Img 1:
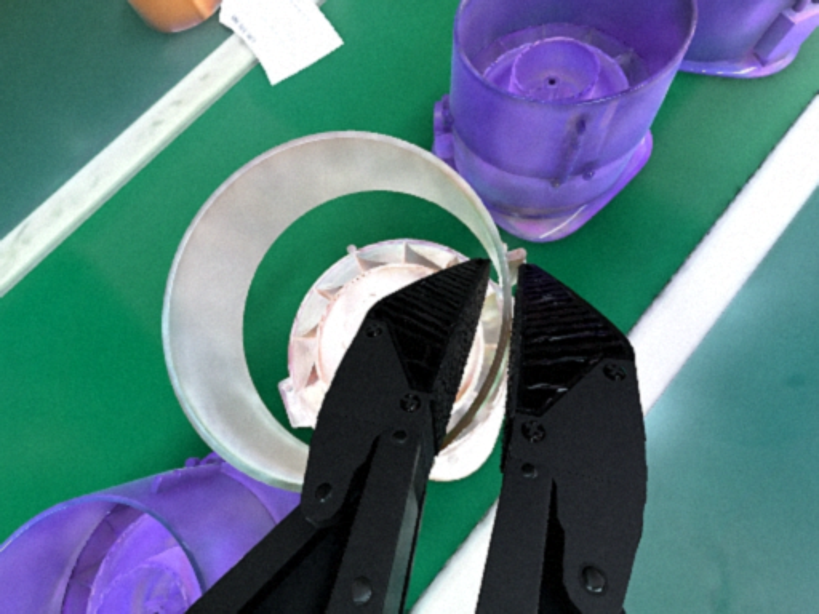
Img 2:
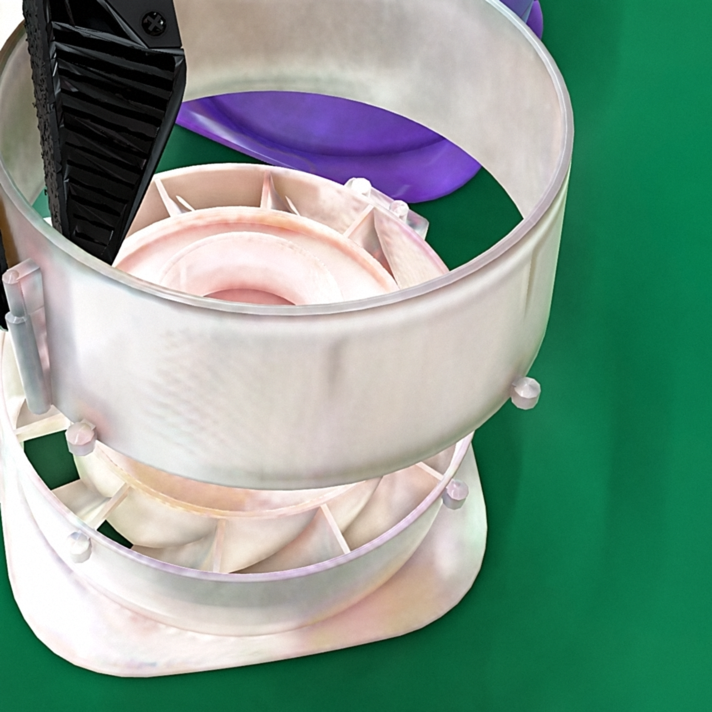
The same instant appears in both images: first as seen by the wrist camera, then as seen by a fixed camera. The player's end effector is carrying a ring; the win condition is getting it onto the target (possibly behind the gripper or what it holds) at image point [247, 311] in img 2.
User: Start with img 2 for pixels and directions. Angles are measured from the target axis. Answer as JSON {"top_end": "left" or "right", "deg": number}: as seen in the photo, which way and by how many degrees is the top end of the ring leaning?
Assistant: {"top_end": "left", "deg": 3}
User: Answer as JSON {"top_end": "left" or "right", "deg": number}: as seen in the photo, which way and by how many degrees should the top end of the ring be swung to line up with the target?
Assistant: {"top_end": "right", "deg": 3}
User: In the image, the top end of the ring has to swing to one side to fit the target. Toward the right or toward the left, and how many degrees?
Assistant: Toward the right, 3°
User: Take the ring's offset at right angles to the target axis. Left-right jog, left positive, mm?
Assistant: 6.7 mm
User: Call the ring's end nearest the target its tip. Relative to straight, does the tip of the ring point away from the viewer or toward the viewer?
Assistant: toward
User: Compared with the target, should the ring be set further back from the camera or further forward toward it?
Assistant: Further forward
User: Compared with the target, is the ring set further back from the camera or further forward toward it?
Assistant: Further back
